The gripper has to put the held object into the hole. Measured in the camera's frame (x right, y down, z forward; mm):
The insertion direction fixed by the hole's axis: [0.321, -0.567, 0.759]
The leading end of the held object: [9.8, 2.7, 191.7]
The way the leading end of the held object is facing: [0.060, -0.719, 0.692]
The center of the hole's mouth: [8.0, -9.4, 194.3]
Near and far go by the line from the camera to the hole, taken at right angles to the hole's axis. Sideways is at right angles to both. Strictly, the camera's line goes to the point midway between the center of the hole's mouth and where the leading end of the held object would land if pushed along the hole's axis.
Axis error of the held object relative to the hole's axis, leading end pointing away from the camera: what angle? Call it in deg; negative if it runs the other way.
-4
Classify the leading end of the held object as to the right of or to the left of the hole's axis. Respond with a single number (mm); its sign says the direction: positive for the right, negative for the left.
+7.2
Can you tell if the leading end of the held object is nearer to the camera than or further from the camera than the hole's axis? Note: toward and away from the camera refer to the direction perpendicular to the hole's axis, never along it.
Further
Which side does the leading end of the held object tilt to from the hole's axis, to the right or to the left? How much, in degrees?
17 deg left
